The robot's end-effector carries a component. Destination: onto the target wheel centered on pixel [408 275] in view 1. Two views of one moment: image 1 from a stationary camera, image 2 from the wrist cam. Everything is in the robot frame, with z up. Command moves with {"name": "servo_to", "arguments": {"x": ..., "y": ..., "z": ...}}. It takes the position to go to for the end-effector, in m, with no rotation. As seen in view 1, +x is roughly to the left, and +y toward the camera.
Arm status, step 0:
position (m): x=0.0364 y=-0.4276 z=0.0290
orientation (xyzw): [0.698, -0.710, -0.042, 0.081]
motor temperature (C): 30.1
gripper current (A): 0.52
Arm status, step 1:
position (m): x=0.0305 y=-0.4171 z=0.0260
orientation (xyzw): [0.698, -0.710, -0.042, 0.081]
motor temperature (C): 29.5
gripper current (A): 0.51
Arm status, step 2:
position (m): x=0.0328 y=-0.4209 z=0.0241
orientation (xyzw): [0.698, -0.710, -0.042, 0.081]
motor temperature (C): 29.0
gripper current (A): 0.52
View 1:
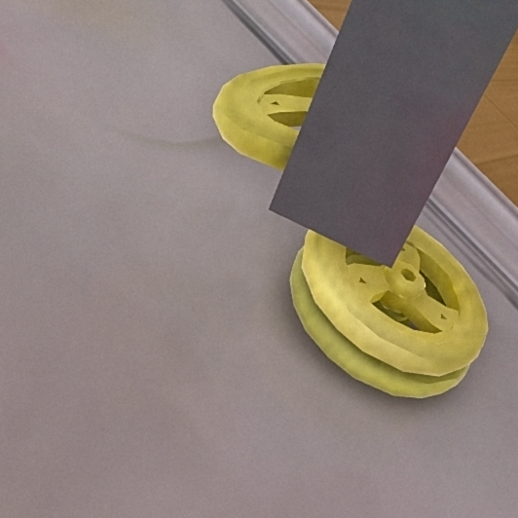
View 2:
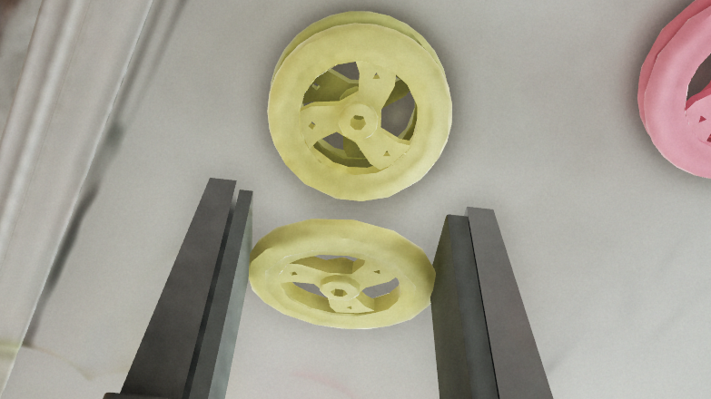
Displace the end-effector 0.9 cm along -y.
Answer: {"name": "servo_to", "arguments": {"x": 0.0328, "y": -0.4299, "z": 0.0241}}
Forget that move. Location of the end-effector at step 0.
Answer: x=0.0364 y=-0.4276 z=0.0290
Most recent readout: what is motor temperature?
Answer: 29.0 C
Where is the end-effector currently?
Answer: x=0.0328 y=-0.4209 z=0.0241
